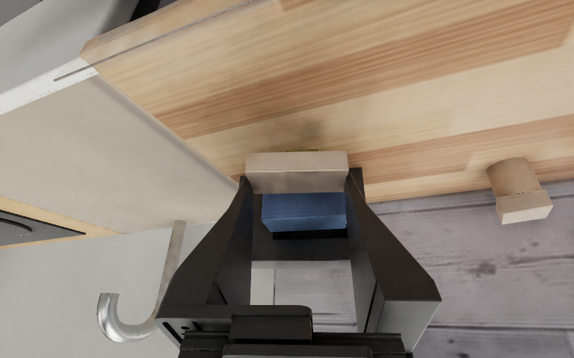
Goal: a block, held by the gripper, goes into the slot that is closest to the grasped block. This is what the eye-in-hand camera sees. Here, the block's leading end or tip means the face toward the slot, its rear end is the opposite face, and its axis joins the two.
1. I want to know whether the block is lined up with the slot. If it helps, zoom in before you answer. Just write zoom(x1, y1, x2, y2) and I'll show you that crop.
zoom(220, 140, 370, 290)
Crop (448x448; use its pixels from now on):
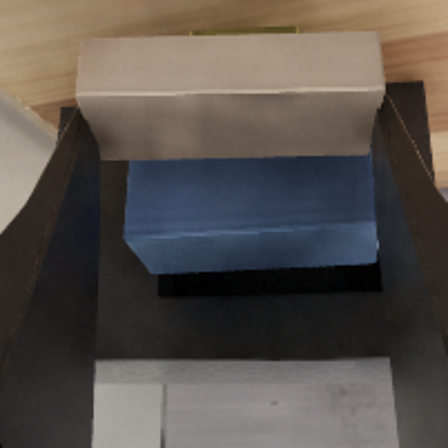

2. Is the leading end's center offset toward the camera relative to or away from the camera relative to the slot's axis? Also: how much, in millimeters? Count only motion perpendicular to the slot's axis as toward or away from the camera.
away, 19 mm

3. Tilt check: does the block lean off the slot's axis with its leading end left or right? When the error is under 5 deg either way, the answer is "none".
left
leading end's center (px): (233, 131)
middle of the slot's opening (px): (272, 266)
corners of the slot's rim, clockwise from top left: (159, 242), (389, 233), (394, 292), (156, 297)
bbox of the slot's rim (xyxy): [156, 233, 394, 297]
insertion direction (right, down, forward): [0.20, 0.46, 0.87]
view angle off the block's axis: 28 deg
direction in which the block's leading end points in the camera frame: [0.07, 0.49, 0.87]
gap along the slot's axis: 42 mm
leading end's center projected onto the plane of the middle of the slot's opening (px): (258, 199)
